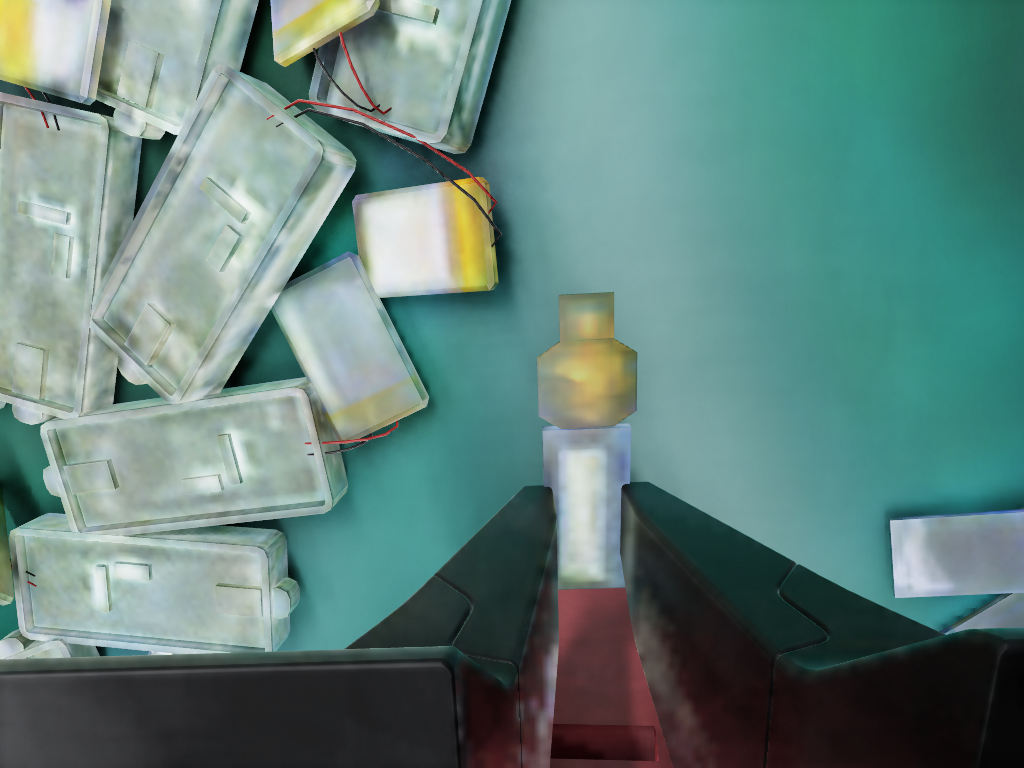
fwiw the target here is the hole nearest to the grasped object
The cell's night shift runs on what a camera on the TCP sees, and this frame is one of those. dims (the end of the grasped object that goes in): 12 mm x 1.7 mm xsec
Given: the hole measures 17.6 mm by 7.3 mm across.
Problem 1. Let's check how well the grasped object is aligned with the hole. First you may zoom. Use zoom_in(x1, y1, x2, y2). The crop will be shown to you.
zoom_in(290, 158, 900, 768)
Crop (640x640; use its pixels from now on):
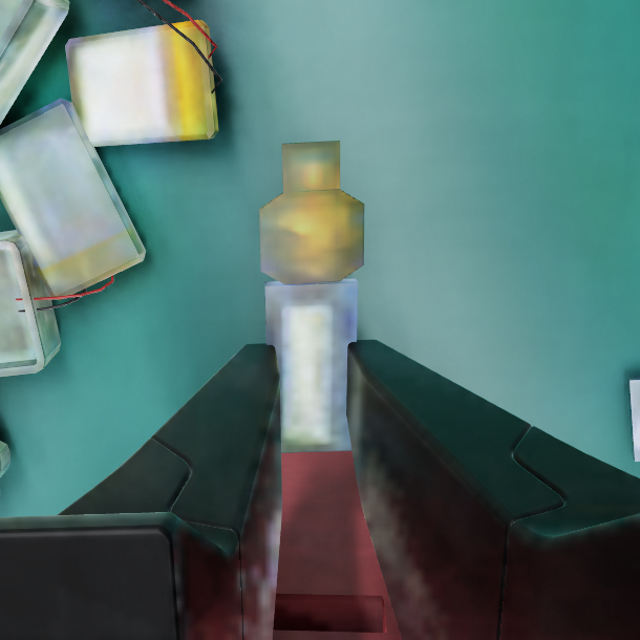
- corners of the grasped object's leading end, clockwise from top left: (268, 447), (352, 444), (354, 450), (268, 454)
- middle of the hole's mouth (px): (315, 612)
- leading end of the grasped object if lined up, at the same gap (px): (310, 492)
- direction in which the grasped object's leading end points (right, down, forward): [0.04, 0.94, 0.35]
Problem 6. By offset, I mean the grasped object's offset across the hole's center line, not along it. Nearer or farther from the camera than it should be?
farther
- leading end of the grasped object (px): (310, 449)
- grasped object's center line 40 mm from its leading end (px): (309, 173)
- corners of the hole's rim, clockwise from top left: (250, 593), (383, 595), (387, 633), (244, 629)
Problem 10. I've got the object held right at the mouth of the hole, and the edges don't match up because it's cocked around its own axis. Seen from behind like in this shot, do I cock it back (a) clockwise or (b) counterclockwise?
a
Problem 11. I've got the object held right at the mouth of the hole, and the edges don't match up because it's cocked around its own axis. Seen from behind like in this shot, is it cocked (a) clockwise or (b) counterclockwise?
b
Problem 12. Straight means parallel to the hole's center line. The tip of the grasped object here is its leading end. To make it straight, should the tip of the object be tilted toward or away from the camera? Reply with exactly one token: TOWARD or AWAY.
TOWARD
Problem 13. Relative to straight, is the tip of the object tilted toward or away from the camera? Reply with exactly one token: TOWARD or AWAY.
AWAY
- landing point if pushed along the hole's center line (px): (315, 557)
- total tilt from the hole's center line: 10.3°
